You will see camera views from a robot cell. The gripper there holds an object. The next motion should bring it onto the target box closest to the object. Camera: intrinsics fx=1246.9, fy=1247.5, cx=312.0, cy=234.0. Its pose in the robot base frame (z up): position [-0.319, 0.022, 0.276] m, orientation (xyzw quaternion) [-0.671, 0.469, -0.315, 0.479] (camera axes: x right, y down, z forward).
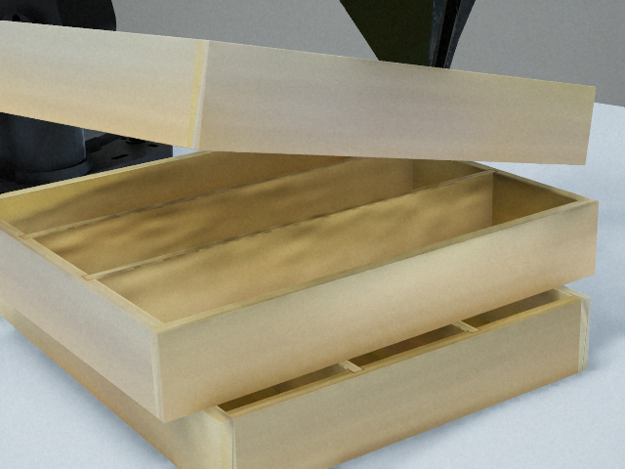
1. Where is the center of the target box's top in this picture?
(272,201)
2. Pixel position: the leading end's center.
(261,131)
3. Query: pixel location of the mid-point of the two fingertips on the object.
(432,101)
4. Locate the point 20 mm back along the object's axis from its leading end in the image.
(265,91)
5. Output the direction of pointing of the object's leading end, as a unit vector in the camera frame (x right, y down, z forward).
[-0.11, 0.99, 0.13]
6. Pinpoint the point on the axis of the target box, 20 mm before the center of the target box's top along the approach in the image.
(271,164)
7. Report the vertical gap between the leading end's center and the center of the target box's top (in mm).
39.9
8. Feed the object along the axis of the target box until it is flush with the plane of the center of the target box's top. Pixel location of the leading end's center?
(264,208)
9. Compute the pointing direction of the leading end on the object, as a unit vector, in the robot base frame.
[-0.25, 0.05, -0.97]
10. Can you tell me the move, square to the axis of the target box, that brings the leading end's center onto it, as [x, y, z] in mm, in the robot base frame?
[11.4, 0.3, 0.0]
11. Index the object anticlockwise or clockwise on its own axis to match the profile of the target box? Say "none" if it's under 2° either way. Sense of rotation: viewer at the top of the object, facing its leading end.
Clockwise
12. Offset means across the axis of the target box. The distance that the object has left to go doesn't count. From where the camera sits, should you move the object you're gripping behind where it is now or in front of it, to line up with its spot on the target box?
Behind
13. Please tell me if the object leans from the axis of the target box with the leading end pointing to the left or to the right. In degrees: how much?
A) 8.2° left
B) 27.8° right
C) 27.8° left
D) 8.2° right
A
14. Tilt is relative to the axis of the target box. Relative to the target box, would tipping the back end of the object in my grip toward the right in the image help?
No
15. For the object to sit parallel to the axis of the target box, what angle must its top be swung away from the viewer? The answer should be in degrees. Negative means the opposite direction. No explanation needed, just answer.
-12.0
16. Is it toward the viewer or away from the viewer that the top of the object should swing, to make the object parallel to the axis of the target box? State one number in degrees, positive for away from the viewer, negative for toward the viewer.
-12.0
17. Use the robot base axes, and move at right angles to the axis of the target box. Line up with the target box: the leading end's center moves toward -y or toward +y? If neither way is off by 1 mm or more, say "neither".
neither
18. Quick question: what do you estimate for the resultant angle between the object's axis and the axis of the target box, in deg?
14.6
